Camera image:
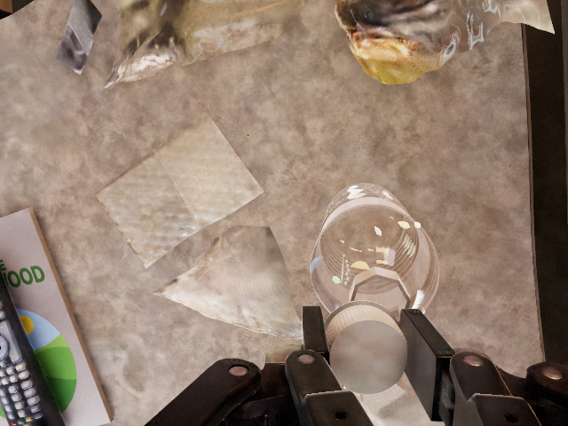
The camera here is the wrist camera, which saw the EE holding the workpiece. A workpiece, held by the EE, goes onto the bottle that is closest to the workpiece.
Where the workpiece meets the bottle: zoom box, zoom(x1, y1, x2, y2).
zoom(300, 270, 450, 420)
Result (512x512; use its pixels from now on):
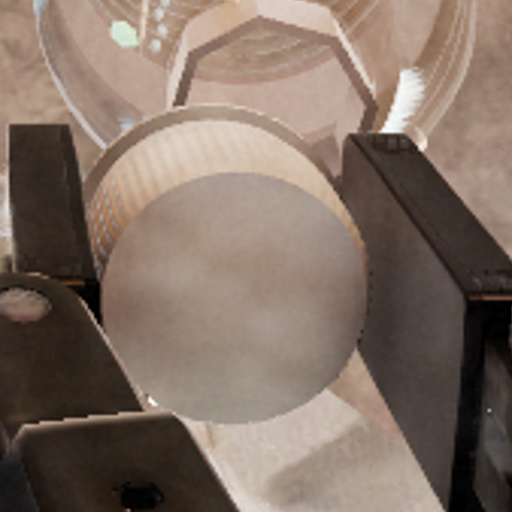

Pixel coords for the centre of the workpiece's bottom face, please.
(207, 235)

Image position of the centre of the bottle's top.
(271, 115)

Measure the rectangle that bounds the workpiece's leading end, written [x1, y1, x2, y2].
[70, 102, 344, 365]

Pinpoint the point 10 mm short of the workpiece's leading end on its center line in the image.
(224, 275)

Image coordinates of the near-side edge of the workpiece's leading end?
(191, 103)

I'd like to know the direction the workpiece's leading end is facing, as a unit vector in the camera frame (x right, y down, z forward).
[0.00, -0.12, 0.99]

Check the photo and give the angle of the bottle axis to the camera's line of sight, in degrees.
21

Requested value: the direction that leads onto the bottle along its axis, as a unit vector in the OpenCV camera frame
[0.15, -0.16, 0.98]

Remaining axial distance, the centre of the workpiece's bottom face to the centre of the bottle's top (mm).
13.6 mm

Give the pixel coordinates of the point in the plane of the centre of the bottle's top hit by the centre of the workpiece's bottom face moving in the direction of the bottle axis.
(204, 185)

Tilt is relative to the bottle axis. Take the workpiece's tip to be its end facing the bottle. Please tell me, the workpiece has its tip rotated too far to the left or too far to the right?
Too far to the left.

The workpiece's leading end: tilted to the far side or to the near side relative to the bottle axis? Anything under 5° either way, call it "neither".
neither

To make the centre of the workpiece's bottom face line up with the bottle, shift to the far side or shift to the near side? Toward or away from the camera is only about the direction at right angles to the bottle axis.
Near side

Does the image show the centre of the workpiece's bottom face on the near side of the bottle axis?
No

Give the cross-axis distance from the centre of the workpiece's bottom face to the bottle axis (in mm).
11.9
